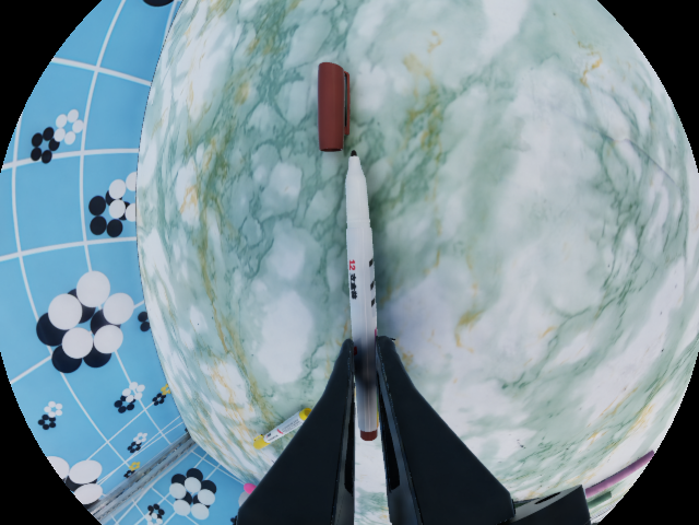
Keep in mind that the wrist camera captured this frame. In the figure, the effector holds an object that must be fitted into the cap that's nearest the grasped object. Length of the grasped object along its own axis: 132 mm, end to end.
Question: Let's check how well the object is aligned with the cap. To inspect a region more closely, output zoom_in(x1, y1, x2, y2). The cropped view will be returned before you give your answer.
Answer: zoom_in(290, 120, 400, 230)
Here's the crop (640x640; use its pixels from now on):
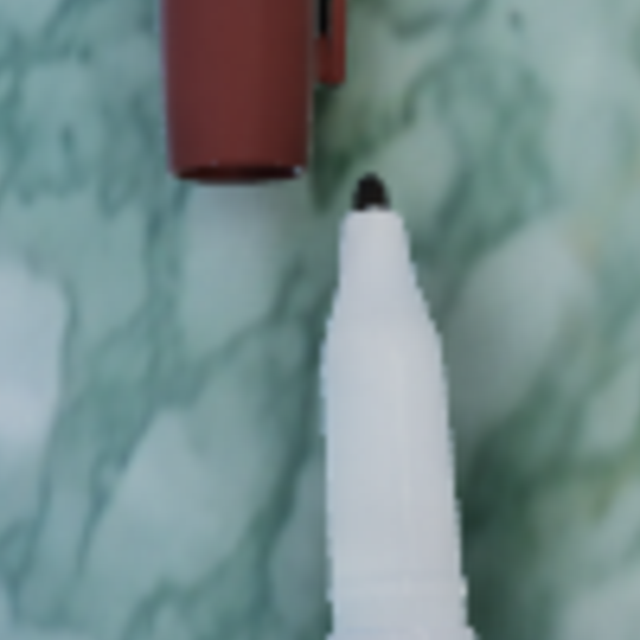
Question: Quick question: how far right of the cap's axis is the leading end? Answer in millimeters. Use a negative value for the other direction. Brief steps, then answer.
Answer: Leading end at (369, 174), cap at (238, 174)
Gap along the axis ≈ 1.1 mm
Pushed straight in, it lands at (369, 159)
Its miss has a component of 130.8 px right
Scale that way ≈ 13.91 px/mm
Offset = 130.8 / 13.91 = 9.4 mm
Answer: +9.4
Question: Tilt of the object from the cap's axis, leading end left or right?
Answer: Left
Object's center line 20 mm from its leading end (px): (388, 446)
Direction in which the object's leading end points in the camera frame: [-0.06, -1.00, -0.06]
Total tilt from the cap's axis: 14°
